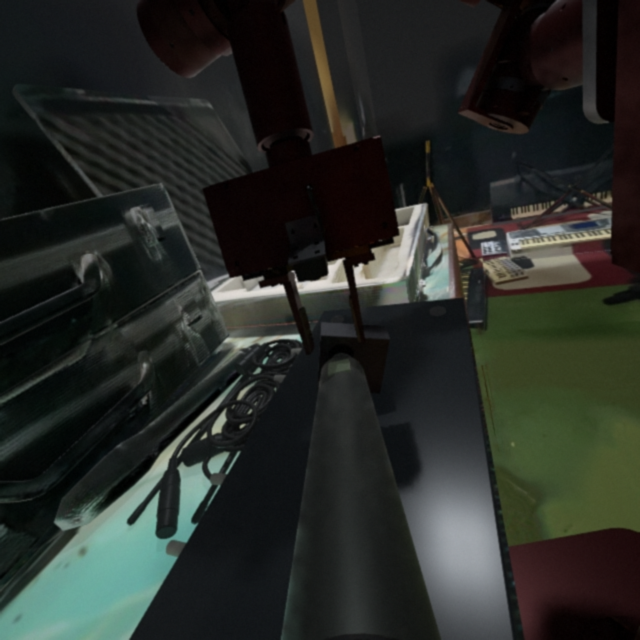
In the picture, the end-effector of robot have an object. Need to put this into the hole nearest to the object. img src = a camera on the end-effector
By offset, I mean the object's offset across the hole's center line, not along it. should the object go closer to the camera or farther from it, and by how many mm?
farther from the camera, 2 mm
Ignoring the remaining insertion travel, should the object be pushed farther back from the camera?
Yes.
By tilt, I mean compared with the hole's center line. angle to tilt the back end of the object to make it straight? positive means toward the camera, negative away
-15.5°
